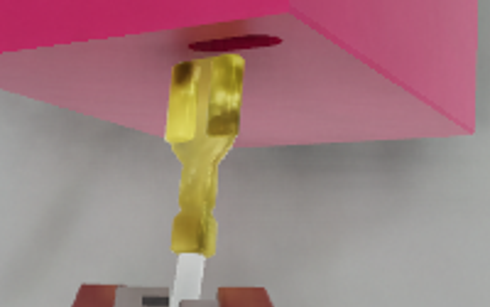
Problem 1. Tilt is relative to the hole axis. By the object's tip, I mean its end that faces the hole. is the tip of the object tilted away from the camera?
yes

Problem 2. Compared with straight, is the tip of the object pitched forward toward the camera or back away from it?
The tip is pitched back away from the camera.

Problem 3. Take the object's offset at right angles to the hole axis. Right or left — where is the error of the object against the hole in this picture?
Left

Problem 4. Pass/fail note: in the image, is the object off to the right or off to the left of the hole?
Off to the left

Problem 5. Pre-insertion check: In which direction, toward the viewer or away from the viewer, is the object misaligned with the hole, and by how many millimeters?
Away from the viewer, 3.3 mm

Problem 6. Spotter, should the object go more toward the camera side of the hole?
Yes

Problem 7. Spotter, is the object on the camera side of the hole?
No
